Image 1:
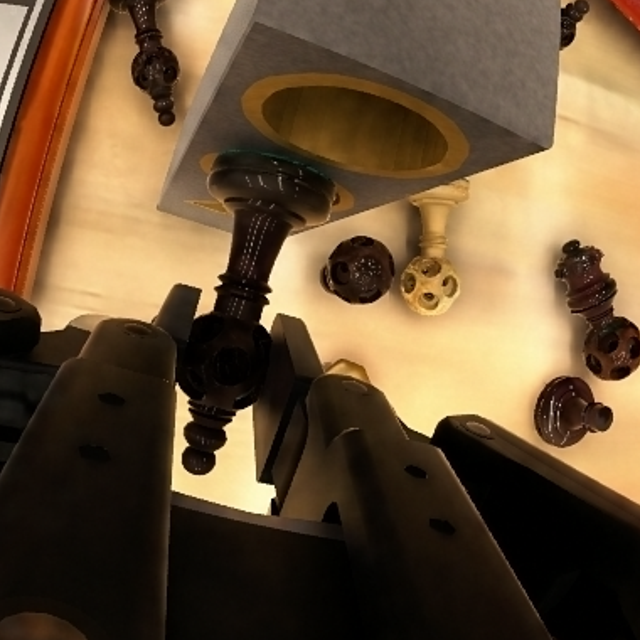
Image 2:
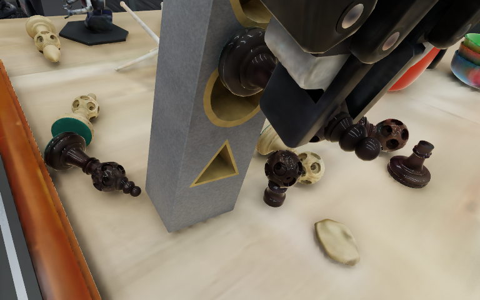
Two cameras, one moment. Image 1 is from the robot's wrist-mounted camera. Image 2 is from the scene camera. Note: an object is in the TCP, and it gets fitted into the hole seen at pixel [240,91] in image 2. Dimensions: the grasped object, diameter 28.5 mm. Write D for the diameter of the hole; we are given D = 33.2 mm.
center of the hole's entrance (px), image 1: (276, 184)
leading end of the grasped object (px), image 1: (276, 172)
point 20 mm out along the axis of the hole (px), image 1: (255, 261)
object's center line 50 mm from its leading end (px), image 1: (214, 395)
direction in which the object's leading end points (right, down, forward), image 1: [0.27, -0.95, 0.16]
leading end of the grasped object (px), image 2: (245, 58)
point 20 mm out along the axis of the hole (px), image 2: (266, 113)
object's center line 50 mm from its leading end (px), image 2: (330, 123)
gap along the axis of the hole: 2.0 mm
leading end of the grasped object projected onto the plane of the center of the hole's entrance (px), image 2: (242, 56)
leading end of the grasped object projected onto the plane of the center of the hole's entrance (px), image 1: (279, 164)

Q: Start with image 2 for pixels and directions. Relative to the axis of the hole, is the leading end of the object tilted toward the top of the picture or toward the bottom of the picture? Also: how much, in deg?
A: up, 1 degree

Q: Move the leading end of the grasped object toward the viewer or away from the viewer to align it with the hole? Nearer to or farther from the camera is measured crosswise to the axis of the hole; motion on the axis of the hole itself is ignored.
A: away

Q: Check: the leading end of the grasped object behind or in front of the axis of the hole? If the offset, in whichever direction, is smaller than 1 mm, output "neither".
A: in front

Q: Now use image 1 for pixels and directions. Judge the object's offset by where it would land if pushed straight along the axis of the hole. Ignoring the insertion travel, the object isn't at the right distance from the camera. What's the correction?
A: Move it farther from the camera.

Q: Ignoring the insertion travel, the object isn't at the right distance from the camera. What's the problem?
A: It's too close to the camera.
